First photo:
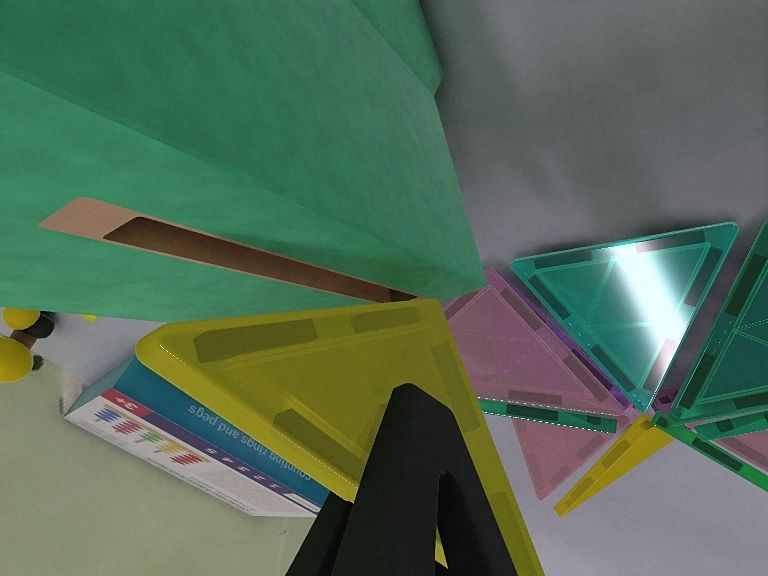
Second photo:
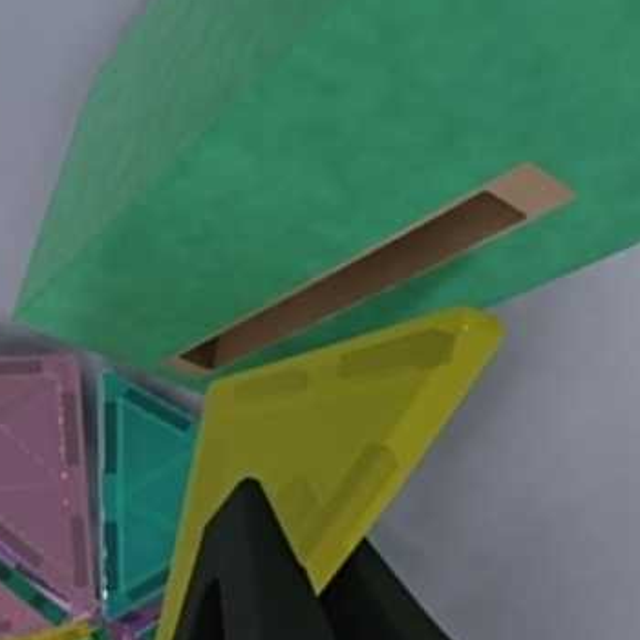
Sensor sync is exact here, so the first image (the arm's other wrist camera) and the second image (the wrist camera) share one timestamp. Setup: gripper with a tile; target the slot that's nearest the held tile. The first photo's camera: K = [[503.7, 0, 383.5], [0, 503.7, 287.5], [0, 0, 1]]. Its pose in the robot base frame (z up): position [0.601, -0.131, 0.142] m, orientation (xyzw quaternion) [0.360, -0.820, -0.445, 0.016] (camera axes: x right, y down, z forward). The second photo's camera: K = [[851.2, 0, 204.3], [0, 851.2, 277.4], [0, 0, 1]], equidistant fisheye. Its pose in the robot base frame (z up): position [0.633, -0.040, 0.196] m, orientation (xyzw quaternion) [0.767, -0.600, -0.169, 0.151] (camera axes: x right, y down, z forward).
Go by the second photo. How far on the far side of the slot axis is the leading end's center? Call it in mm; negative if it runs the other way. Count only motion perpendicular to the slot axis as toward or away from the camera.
2

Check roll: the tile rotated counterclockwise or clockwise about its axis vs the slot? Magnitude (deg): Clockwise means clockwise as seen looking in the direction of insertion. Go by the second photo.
5° counterclockwise

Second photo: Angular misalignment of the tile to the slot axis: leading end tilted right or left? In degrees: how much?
1° right

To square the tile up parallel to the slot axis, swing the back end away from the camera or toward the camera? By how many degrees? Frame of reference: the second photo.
9° toward

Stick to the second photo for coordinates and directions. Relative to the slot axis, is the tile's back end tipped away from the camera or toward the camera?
away

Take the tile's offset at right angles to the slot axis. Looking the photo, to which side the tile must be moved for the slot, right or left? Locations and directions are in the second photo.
Left

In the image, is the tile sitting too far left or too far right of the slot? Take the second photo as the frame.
Right
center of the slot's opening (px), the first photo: (312, 277)
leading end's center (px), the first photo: (335, 311)
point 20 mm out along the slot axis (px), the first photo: (333, 388)
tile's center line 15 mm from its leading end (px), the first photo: (363, 394)
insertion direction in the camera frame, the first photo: [-0.21, -0.94, 0.27]
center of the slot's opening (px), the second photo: (316, 302)
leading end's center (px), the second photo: (321, 356)
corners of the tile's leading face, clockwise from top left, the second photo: (208, 380), (465, 300), (504, 315), (237, 388)
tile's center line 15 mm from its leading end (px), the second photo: (303, 462)
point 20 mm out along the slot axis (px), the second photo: (294, 437)
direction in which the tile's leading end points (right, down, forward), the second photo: [0.20, -0.93, 0.31]
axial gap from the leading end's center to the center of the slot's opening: 7 mm
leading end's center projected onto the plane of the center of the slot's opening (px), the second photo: (328, 311)
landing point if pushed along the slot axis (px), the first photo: (327, 273)
